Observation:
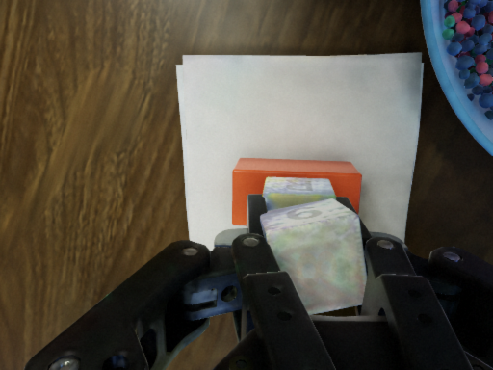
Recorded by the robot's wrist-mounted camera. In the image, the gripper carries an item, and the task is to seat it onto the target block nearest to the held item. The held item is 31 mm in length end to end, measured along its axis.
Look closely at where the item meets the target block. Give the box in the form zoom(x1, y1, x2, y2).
zoom(220, 160, 390, 330)
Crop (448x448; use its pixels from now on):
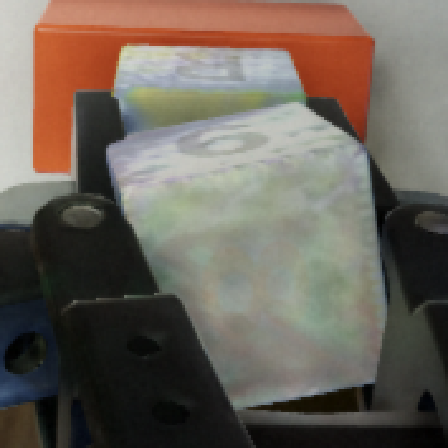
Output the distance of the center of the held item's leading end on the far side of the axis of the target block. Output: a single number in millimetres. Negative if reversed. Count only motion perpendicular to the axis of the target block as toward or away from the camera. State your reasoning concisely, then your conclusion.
Leading end at [215, 216], target block at [205, 183]
Gap along the axis ≈ 9.2 mm
Pushed straight on, it lands at [213, 193]
Its miss has a component of 11.1 px to the far side
Scale that way ≈ 6.13 px/mm
Offset = 11.1 / 6.13 = 1.8 mm
Answer: 1.8
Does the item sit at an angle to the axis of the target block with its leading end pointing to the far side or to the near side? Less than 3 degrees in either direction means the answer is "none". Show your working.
Leading end at [215, 216]
30 mm back along its center line: [261, 288]
If it were straight, that would be at [226, 313]
The difference has a component of 20.6 px to the near side
At about 7.76 px/mm, that's 20.6 / 7.76 = 2.7 mm
Its back end leans asin(2.7 / 30) = 5° that way, so its leading end points to the far side
Answer: far side
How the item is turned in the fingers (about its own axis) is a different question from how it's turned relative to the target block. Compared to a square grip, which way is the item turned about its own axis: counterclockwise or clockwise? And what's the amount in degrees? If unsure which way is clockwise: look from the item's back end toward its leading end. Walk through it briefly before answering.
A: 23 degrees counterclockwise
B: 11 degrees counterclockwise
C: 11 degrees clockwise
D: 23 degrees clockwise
Across its leading end, its midline runs from [116, 234] to [314, 198]
Square in the fingers, that would run from [115, 214] to [315, 218]
So it's rolled about 11° counterclockwise
Answer: B
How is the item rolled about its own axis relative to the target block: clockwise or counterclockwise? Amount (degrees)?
10 degrees counterclockwise
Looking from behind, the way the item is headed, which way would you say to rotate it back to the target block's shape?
Clockwise.
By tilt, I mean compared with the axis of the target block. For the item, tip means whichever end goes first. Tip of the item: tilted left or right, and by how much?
Left by 8°
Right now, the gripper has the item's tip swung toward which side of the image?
Left
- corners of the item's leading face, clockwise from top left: [99, 135], [300, 99], [328, 294], [133, 330]
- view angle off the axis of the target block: 21 degrees
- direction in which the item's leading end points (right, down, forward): [-0.04, -0.14, 0.99]
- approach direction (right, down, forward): [0.09, -0.25, 0.96]
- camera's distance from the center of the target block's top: 16.6 cm
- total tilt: 10 degrees
